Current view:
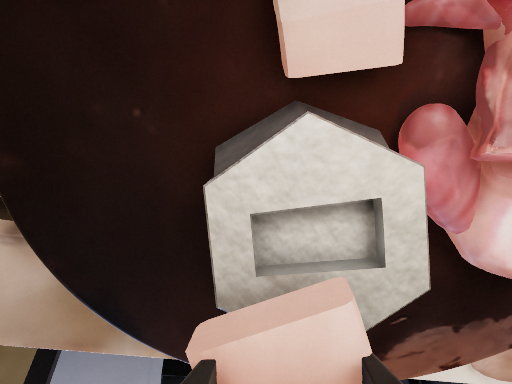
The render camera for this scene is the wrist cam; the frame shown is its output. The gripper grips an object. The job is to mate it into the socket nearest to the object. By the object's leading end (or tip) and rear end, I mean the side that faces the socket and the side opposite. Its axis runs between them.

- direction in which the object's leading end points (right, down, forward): [0.05, -0.11, 0.99]

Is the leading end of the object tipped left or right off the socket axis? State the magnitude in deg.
right, 1°
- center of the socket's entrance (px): (318, 238)

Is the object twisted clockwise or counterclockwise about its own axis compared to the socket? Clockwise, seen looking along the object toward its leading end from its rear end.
counterclockwise

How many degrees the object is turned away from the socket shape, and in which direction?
13° counterclockwise
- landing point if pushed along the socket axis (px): (278, 299)
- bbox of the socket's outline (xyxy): [249, 197, 386, 278]

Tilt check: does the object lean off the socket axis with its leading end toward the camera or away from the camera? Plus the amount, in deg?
away, 1°
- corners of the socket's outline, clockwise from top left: (249, 209), (382, 197), (386, 267), (256, 278)

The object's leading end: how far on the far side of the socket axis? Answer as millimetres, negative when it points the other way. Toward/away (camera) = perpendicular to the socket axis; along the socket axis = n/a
15.7

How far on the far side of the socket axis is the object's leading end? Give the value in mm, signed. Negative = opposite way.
15.7
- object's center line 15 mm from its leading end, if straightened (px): (284, 364)
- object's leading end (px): (281, 334)
